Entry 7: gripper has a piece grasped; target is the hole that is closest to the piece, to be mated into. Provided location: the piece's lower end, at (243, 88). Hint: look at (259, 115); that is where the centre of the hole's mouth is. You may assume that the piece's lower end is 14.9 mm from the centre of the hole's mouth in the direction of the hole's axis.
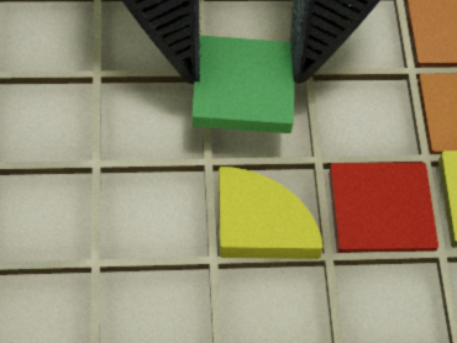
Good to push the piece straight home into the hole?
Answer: Not yet. Turn the piece 6° counterclockwise, as seen from its tail end. Shift the piece 5.5 mm right and 2.3 mm to the far side. Then push it straight in.
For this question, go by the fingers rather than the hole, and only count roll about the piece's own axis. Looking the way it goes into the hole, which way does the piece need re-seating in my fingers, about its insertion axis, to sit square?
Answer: Counterclockwise
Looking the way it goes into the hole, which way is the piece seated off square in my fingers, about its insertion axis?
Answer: Clockwise
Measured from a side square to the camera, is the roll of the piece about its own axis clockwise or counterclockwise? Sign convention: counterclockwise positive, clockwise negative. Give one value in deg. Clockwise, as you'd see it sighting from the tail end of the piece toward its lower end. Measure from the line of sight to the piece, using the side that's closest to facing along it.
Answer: 4
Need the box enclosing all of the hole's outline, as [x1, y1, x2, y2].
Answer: [207, 74, 314, 158]
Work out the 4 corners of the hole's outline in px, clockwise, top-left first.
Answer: (207, 75), (305, 74), (314, 157), (211, 158)
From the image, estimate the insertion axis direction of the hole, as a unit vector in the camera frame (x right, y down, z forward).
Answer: [-0.08, 0.54, 0.84]
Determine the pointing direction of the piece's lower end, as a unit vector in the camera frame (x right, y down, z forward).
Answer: [-0.08, 0.53, 0.84]
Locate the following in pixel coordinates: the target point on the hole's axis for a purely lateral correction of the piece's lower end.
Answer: (264, 84)
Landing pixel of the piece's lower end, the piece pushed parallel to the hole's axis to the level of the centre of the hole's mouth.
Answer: (239, 119)
